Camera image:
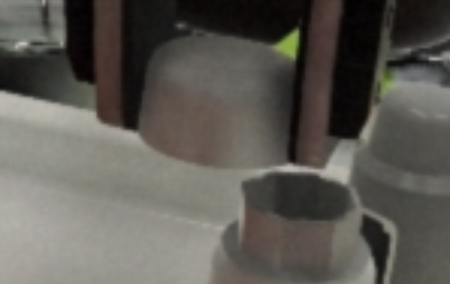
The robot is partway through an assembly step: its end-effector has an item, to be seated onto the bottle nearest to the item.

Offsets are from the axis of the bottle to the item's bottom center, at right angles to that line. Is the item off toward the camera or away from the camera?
toward the camera
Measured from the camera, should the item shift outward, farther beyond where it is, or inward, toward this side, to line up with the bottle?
Outward
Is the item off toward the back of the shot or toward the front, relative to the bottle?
Toward the front
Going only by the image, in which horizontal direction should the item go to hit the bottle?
Rightward
